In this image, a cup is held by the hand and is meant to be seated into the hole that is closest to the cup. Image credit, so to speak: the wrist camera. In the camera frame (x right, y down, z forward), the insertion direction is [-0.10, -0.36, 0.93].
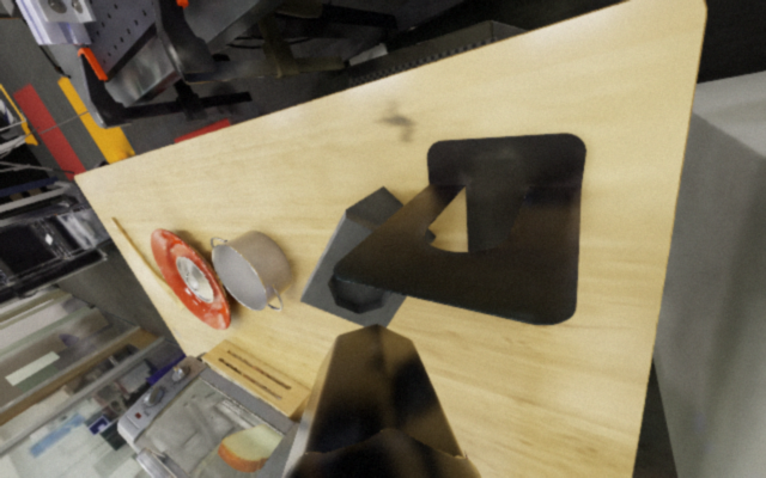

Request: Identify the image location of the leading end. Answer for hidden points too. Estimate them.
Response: (371, 370)

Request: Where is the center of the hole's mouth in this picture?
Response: (362, 285)

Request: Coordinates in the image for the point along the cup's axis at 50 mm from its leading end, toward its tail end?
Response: (375, 451)

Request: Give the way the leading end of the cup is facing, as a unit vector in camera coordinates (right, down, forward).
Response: [-0.07, -0.19, 0.98]

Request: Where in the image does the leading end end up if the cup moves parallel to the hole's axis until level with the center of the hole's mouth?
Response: (363, 276)

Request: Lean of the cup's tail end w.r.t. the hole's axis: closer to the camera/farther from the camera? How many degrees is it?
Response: Closer, 10 degrees

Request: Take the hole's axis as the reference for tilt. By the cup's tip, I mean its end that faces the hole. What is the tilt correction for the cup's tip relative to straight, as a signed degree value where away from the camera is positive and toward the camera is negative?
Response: -10°

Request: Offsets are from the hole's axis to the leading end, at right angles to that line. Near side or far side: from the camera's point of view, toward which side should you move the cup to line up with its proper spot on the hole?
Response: Far side

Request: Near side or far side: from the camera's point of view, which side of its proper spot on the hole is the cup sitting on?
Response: Near side

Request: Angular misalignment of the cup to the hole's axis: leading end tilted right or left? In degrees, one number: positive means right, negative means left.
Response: 1
